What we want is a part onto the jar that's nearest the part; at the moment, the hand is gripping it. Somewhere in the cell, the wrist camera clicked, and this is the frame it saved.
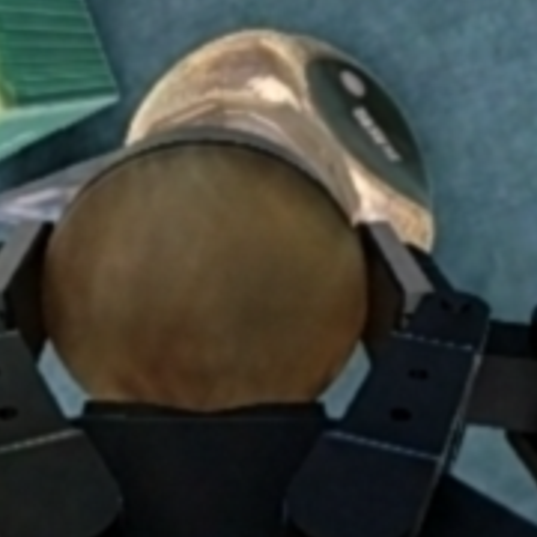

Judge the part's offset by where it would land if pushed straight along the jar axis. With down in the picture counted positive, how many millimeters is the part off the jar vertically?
7.8 mm

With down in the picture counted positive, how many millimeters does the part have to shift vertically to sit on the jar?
-7.8 mm

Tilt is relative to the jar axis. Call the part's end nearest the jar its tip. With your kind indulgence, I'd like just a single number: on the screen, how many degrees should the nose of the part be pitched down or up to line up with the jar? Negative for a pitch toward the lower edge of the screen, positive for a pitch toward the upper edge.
-4°

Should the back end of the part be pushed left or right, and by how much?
Left, 20°

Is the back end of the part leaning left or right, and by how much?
Right, 20°
